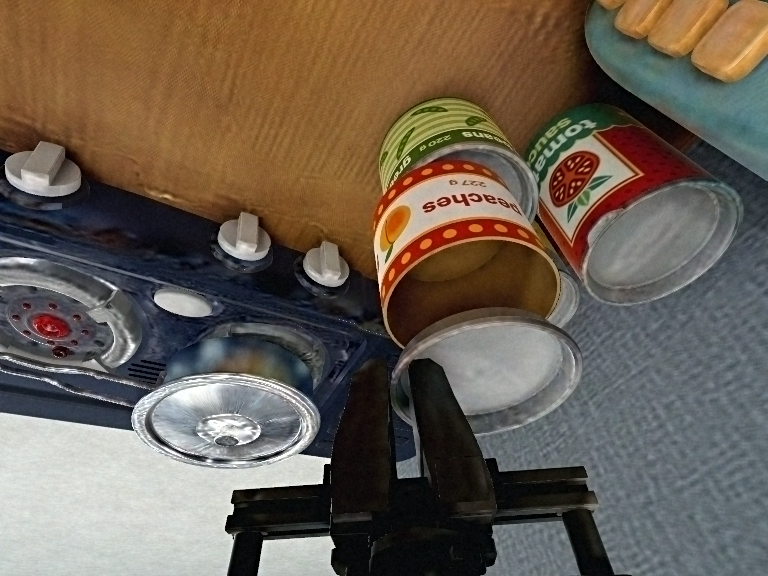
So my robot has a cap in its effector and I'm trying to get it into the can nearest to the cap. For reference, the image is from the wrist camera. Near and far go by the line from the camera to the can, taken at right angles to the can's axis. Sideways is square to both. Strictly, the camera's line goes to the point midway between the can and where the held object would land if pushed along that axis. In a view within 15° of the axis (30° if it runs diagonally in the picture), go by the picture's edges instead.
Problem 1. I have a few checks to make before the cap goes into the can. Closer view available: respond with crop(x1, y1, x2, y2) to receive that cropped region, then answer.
crop(340, 120, 690, 470)
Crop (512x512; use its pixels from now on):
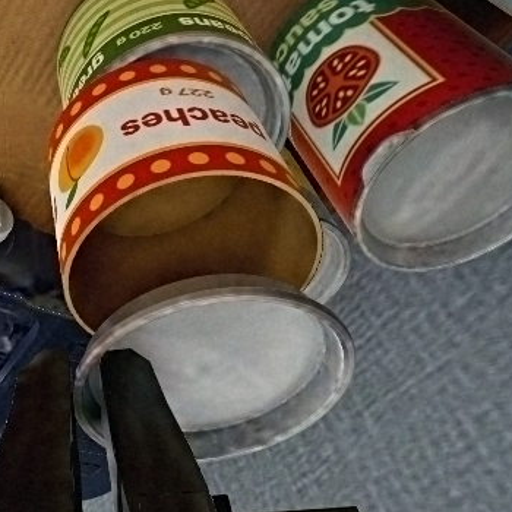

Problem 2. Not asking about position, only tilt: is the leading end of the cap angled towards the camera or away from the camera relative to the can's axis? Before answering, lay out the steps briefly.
If it were straight, the cap would be seen about 56° from end-on
It's seen about 54° from end-on
Its tail end leans 56 - 54 = 2° towards the camera, so its leading end points away from the camera
Answer: Away

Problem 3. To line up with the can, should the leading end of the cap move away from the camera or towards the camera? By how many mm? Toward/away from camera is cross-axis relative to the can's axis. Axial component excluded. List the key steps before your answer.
Leading end at [203, 360], can at [192, 274]
Gap along the axis ≈ 16.9 mm
Pushed straight in, it lands at [186, 308]
Its miss has a component of 31.1 px away from the camera
Scale that way ≈ 2.5 px/mm
Offset = 31.1 / 2.5 = 12.4 mm
Answer: Towards, 12.4 mm

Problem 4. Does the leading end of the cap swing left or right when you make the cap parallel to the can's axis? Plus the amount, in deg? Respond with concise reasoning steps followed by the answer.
Leading end at [203, 360]
10 mm back along its center line: [213, 394]
If it were straight, that would be at [214, 394]
The difference has a component of 1.1 px left
At about 4.32 px/mm, that's 1.1 / 4.32 = 0.3 mm
Its tail end leans asin(0.3 / 10) = 2° that way, so its leading end points right
Answer: Left, 2°
